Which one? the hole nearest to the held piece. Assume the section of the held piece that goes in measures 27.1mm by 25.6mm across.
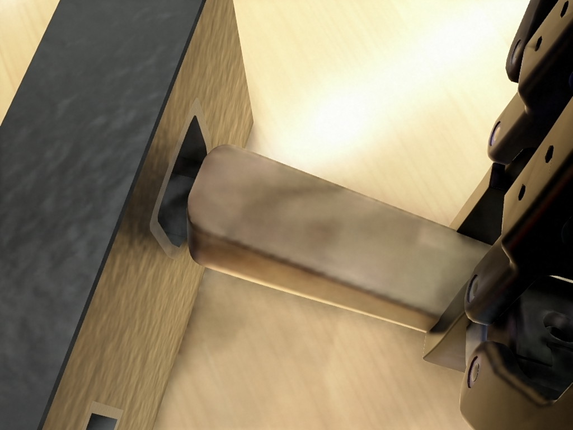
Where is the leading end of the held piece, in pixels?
(194,203)
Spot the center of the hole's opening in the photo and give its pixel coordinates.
(186,187)
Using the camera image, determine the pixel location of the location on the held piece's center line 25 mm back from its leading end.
(289,230)
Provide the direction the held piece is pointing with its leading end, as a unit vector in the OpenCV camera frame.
[-0.96, -0.27, 0.07]
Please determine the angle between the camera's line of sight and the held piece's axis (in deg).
78
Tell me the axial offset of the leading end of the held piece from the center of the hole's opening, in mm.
1.1
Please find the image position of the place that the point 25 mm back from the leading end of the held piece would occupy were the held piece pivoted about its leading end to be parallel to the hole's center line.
(290,226)
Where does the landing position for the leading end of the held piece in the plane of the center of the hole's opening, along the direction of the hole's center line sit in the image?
(190,202)
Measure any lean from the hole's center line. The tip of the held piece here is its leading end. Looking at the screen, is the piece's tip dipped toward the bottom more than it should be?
No
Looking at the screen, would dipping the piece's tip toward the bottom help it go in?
Yes
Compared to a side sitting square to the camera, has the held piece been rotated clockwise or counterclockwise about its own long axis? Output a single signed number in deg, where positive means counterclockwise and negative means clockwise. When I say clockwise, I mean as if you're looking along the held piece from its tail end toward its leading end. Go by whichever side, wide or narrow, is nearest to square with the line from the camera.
-28
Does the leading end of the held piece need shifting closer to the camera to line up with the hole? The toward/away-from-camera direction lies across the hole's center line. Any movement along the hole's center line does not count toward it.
yes
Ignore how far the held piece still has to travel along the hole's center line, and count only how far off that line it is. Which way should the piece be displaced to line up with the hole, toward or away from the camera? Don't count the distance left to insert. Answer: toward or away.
toward
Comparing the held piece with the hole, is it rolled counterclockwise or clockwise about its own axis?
clockwise
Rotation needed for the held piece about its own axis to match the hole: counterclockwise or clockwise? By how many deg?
10° counterclockwise
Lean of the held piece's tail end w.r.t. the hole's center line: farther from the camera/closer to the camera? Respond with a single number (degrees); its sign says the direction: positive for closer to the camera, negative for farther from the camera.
-3
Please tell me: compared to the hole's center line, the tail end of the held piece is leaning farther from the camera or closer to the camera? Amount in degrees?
3° farther
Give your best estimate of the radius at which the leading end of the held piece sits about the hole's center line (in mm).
7.3
